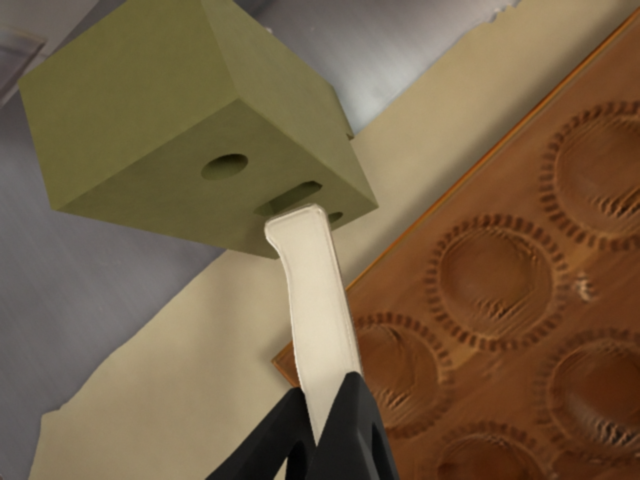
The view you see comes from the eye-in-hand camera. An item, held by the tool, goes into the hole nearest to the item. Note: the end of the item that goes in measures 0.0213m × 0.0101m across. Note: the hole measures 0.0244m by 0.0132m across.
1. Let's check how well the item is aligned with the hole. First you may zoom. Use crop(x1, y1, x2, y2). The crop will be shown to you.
crop(190, 120, 550, 480)
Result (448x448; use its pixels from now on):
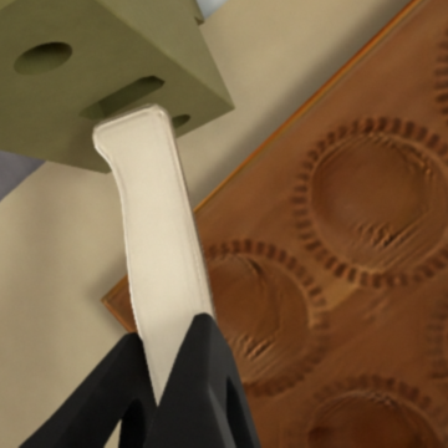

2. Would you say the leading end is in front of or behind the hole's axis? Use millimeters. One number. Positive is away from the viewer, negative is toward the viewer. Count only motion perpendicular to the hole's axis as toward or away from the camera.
-0.1

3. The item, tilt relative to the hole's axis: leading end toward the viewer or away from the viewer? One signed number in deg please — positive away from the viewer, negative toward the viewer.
6

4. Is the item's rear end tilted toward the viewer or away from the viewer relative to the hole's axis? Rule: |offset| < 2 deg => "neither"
toward

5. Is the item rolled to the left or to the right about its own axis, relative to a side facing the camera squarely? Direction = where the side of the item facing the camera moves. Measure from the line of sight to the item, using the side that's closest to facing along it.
left

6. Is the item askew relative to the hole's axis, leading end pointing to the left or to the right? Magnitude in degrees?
10 deg right

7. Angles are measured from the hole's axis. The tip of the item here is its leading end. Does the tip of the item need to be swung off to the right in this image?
No.
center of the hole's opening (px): [121, 98]
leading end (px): [129, 115]
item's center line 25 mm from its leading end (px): [147, 202]
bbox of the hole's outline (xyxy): [78, 75, 165, 119]
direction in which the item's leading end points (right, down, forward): [-0.20, -0.91, 0.36]
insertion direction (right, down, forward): [-0.37, -0.89, 0.26]
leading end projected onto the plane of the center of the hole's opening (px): [122, 98]
